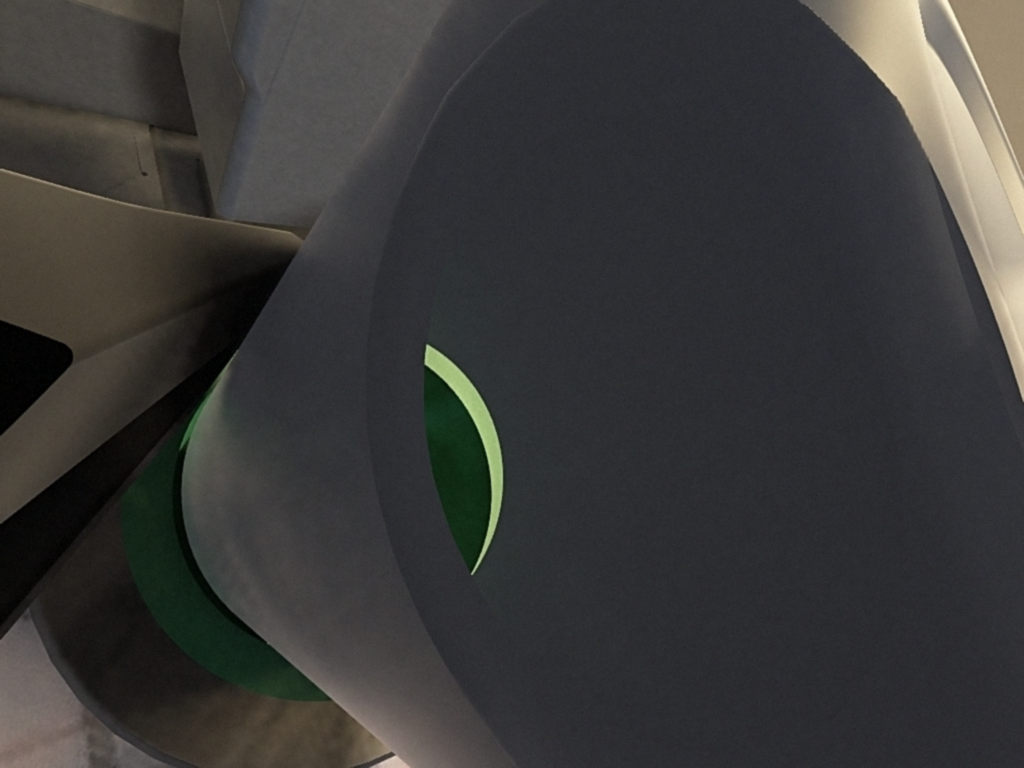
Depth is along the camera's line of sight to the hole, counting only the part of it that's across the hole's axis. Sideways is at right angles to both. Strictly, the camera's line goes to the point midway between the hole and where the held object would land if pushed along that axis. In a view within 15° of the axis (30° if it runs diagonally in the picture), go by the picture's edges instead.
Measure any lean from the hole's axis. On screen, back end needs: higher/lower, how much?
Higher, 6°

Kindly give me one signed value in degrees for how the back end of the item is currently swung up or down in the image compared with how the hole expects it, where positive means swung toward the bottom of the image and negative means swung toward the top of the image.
+6°

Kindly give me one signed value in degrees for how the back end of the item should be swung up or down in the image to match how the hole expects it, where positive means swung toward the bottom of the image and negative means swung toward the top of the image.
-6°

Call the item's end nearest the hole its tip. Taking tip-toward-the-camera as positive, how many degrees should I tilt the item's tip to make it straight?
5 degrees

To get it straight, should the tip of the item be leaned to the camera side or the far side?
Lean it 5° to the camera side.

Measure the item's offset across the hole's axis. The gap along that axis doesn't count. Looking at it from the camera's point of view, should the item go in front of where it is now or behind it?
behind

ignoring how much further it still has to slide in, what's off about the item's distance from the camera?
it's too close

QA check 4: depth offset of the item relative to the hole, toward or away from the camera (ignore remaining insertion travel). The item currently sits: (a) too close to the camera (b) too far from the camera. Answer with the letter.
a
